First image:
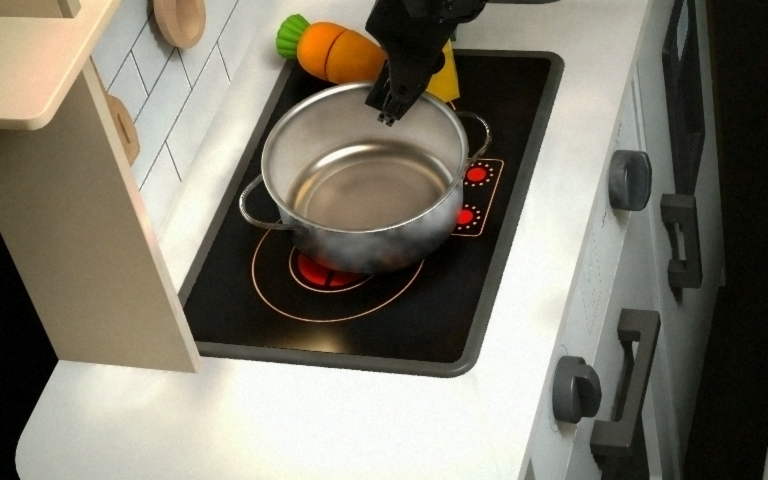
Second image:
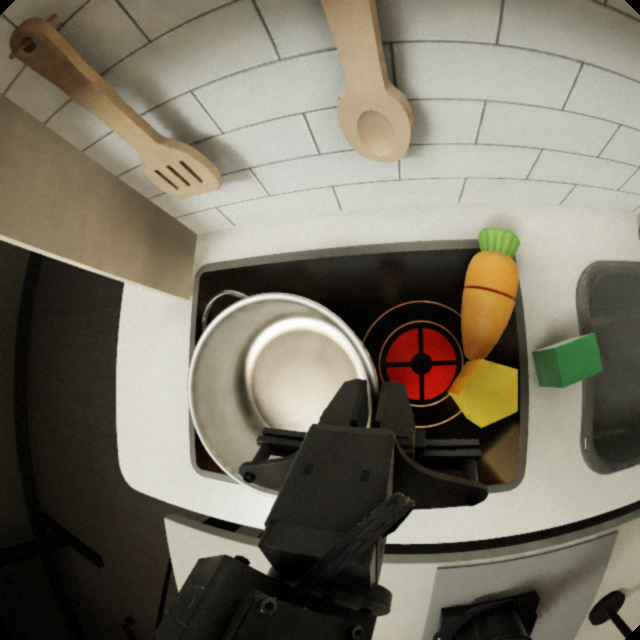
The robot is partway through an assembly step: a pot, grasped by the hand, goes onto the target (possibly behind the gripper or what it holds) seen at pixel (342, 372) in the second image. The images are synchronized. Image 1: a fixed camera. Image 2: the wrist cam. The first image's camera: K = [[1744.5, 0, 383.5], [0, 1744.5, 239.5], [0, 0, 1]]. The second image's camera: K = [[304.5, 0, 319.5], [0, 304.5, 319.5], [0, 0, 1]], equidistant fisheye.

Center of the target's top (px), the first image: [371, 190]
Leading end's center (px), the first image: [373, 211]
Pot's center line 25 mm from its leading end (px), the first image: [369, 184]
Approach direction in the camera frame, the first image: [0.19, 0.69, 0.70]
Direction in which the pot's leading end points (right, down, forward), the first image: [0.10, 0.64, 0.76]
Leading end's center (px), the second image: [302, 388]
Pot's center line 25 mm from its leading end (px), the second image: [288, 394]
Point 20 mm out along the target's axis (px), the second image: [337, 372]
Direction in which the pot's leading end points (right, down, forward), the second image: [0.30, 0.06, 0.95]
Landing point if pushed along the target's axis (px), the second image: [306, 387]
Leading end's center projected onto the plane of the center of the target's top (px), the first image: [376, 223]

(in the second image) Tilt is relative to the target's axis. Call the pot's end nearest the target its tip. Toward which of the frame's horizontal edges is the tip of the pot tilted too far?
Toward the top edge

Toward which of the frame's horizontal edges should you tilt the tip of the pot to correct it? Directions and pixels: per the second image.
Toward the bottom edge

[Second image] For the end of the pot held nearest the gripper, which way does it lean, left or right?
left

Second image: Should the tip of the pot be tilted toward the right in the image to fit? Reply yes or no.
no

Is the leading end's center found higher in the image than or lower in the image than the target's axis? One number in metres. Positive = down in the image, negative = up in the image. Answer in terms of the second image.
+0.011

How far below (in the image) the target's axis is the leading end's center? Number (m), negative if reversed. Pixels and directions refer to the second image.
+0.011

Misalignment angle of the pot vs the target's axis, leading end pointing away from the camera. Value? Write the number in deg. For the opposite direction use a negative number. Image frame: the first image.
+6
